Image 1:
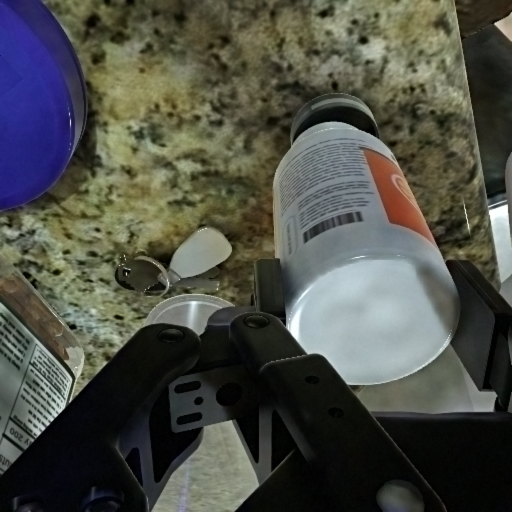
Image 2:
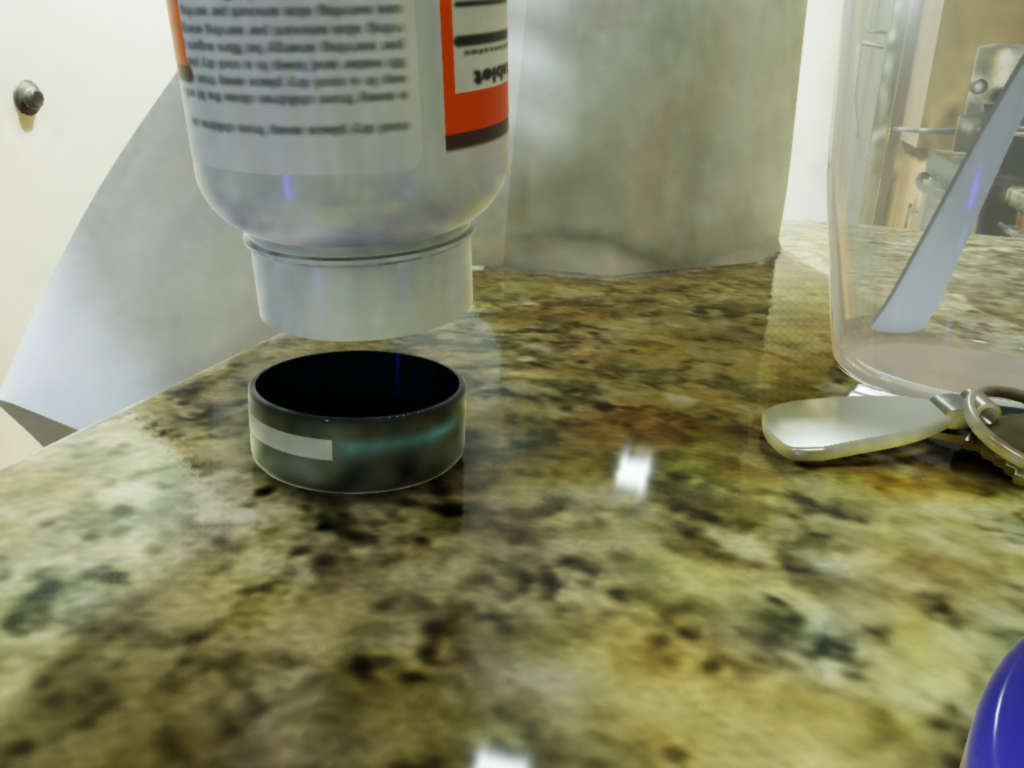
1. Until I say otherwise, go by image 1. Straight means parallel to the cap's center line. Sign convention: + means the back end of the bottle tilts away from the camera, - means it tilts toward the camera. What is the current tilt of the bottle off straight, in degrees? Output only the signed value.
-7
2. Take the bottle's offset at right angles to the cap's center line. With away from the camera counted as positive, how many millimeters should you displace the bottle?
3.1 mm
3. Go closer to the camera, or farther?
Farther.
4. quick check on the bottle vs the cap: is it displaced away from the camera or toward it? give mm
toward the camera, 3.1 mm
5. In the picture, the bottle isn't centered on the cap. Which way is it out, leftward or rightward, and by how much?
Leftward, 3.9 mm
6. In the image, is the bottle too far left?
Yes
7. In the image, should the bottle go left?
No
